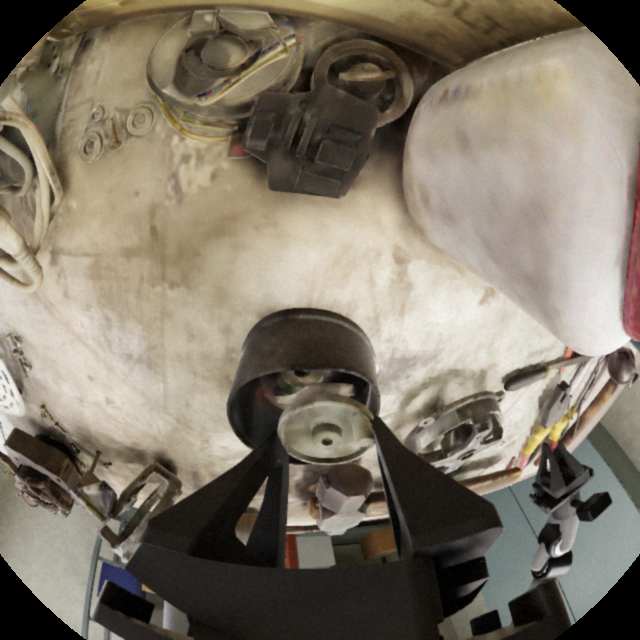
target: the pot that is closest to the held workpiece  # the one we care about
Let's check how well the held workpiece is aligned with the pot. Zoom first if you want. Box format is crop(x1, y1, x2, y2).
crop(140, 270, 470, 600)
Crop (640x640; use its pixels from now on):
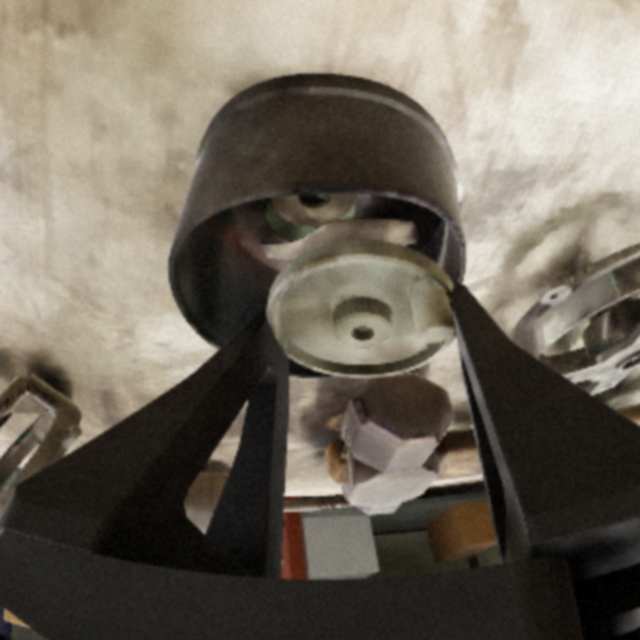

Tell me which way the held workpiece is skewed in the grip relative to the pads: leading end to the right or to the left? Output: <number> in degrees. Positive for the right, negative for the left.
1

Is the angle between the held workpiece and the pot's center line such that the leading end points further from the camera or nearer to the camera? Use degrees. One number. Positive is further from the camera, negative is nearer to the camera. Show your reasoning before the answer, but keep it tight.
If it were straight, the held workpiece would be seen about 53° from end-on
It's seen about 48° from end-on
Its back end leans 53 - 48 = 5° nearer to the camera, so its leading end points further from the camera
Answer: 5
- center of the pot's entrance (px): [318, 301]
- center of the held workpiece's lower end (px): [362, 308]
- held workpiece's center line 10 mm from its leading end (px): [361, 341]
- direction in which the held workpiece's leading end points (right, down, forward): [0.04, -0.43, 0.90]
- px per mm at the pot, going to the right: 4.2
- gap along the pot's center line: 3.9 mm
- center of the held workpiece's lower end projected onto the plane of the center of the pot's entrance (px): [359, 295]
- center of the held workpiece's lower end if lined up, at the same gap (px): [320, 314]
